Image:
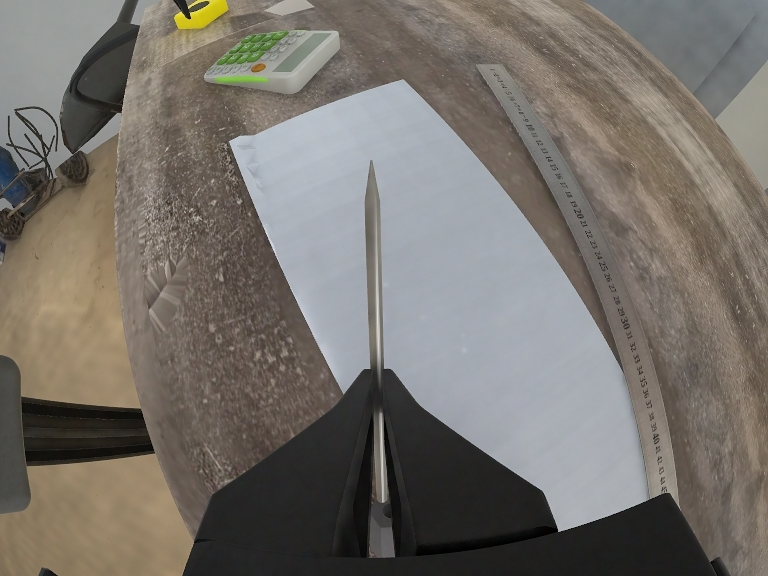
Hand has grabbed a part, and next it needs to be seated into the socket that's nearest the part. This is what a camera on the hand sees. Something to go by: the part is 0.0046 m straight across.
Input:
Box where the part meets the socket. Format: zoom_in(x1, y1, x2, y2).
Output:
zoom_in(330, 440, 430, 540)
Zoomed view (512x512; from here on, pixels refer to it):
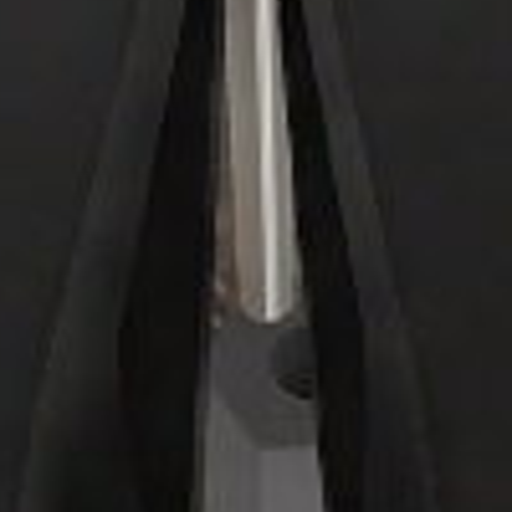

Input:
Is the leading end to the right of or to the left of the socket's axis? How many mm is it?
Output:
left, 5 mm

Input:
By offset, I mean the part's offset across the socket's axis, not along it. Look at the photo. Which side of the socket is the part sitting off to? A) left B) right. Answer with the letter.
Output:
A

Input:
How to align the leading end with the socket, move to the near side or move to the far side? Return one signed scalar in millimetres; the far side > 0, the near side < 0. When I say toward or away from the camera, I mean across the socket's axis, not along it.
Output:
+3

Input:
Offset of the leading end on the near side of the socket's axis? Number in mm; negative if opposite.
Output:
+3
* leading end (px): x=267, y=306
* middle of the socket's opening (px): x=324, y=361
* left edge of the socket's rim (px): x=269, y=361
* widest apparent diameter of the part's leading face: 54 px
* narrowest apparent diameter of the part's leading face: 39 px
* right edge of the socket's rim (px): x=379, y=360
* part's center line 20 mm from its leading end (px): x=260, y=151
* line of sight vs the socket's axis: 37°
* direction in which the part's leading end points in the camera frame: [0.02, 0.97, 0.26]
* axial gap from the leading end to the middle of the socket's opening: 12 mm
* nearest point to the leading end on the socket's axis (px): x=325, y=281
